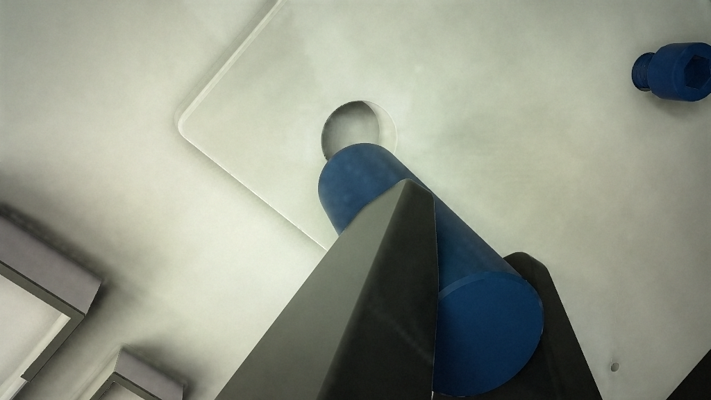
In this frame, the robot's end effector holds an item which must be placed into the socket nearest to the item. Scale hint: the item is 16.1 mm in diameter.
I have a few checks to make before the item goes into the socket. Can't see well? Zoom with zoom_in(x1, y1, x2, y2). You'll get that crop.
zoom_in(240, 0, 560, 320)
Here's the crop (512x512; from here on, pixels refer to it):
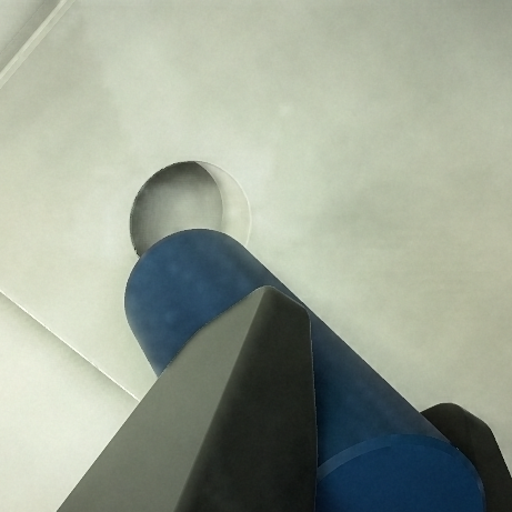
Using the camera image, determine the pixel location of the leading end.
(192, 295)
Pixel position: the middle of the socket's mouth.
(191, 223)
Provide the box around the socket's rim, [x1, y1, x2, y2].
[130, 161, 250, 284]
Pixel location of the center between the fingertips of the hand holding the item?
(318, 368)
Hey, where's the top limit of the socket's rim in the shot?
(191, 161)
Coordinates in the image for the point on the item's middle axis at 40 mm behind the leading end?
(330, 473)
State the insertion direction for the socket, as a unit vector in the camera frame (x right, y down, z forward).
[-0.24, -0.23, 0.94]
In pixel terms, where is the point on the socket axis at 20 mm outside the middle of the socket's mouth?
(232, 246)
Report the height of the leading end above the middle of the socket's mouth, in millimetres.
21.7 mm
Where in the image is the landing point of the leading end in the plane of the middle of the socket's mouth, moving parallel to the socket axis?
(153, 262)
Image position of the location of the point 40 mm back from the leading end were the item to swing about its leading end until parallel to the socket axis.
(323, 404)
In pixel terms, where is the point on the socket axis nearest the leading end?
(237, 248)
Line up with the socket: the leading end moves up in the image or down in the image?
Up
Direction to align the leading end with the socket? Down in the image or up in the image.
Up
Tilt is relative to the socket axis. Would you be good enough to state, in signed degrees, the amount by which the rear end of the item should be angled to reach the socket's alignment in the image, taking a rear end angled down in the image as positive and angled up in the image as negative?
-8°
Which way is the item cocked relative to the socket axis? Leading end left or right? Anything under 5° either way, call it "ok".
ok
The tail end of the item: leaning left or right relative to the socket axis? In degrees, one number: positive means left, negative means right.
-1
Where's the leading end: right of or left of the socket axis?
Left
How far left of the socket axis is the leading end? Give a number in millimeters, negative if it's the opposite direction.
5.3
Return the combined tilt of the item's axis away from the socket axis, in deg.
9°
